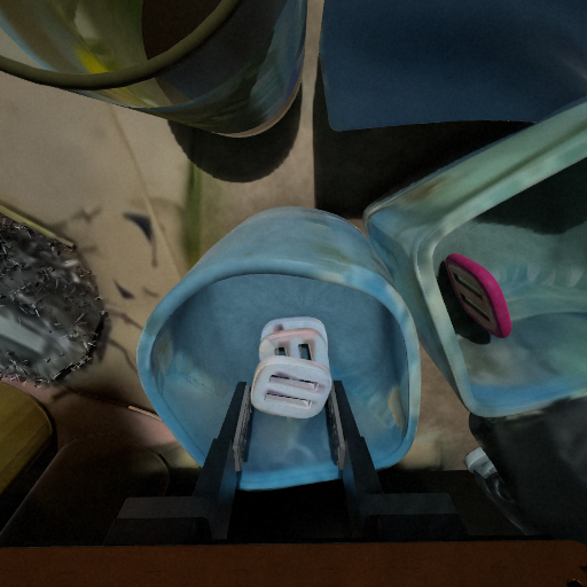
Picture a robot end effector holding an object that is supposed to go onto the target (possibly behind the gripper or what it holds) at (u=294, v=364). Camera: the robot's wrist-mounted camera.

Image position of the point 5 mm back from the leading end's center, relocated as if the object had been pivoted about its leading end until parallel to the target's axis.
[290, 390]
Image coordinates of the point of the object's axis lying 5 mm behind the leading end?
[290, 391]
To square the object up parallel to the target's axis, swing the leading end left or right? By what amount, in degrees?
right, 0.5°
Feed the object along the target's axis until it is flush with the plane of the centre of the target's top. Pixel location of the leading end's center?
[291, 368]
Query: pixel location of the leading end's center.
[290, 384]
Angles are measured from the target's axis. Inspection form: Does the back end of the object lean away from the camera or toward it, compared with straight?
The back end leans 5.3° away from the camera.
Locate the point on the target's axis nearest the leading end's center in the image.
[294, 380]
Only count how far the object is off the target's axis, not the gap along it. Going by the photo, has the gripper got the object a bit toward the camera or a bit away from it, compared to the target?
A bit away from the camera, 2.8 mm.
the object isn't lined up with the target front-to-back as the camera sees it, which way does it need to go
forward, toward the camera
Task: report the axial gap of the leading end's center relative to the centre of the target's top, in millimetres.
12.9 mm
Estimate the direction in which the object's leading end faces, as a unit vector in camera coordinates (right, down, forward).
[0.00, -0.49, 0.87]
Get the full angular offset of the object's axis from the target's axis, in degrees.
5.3°
